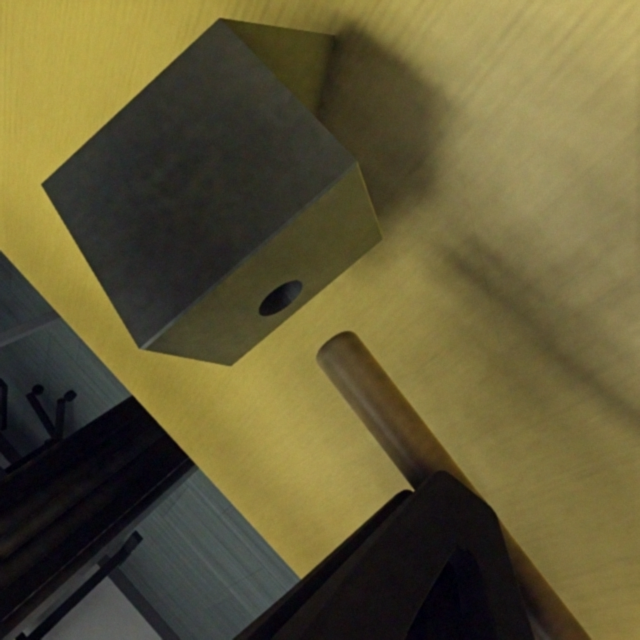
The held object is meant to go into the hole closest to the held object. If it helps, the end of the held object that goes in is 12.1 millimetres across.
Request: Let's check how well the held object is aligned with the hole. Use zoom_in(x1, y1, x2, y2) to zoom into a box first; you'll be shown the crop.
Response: zoom_in(170, 220, 450, 500)
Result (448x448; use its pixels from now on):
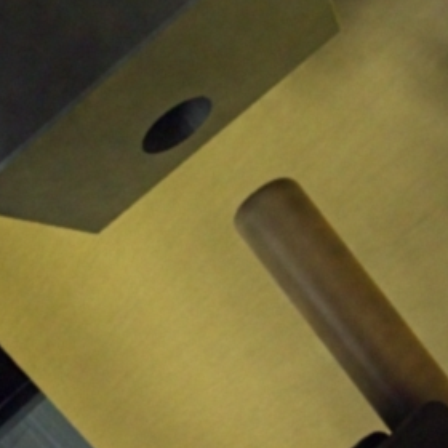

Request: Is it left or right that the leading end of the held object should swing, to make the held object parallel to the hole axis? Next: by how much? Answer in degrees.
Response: 0 deg

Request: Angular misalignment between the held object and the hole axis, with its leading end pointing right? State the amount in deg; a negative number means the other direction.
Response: 0

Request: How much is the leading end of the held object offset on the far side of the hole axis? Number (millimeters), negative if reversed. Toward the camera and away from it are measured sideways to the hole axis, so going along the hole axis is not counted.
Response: 6.4

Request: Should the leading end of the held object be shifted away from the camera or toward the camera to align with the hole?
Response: Toward
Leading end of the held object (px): [259, 196]
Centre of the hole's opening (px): [177, 125]
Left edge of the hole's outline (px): [143, 151]
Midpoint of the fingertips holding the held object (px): [441, 446]
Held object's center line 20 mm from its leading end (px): [341, 301]
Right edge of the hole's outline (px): [211, 100]
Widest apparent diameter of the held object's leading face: 76 px
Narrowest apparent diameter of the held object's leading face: 19 px
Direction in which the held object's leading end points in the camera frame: [-0.59, -0.75, 0.31]
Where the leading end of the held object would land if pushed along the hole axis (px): [204, 125]
